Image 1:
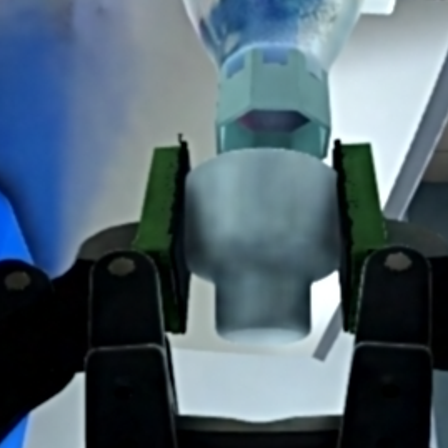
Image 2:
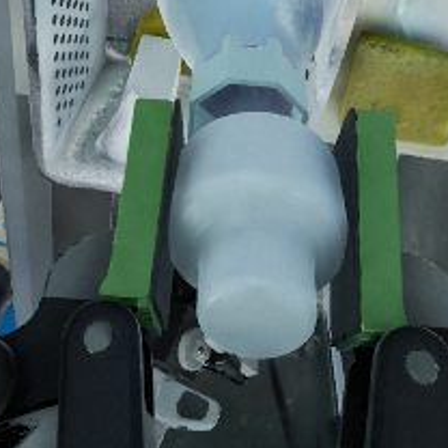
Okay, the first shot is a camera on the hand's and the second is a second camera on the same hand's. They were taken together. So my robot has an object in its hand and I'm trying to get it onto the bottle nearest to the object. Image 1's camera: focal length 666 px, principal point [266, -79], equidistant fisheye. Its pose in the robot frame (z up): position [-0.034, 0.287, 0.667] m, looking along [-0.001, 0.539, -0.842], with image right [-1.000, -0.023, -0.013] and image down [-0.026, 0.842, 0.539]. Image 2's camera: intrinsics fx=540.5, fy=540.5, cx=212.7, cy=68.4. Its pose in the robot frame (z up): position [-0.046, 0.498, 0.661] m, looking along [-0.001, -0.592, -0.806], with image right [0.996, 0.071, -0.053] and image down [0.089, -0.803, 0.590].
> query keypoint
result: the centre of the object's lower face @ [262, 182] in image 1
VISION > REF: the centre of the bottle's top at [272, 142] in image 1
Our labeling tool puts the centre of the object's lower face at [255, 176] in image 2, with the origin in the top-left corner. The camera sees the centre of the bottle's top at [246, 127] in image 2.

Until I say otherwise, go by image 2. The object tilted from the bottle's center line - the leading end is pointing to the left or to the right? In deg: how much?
0 degrees

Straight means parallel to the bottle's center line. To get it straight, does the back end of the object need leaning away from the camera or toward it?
Away from the camera

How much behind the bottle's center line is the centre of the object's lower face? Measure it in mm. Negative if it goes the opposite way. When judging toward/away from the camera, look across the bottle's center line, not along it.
2.2
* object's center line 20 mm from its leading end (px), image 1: [263, 265]
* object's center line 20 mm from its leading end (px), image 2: [256, 247]
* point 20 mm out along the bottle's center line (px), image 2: [246, 193]
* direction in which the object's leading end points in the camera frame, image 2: [0.06, -0.46, 0.88]
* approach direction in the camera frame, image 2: [0.05, -0.59, 0.81]
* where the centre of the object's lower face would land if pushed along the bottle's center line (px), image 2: [254, 134]
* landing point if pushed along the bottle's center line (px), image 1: [263, 137]

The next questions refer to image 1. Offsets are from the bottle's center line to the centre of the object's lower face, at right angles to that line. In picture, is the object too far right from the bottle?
No

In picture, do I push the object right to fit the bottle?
Yes

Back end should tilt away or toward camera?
toward

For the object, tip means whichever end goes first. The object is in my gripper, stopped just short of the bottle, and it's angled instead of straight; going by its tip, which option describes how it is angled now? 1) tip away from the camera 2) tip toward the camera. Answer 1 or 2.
2
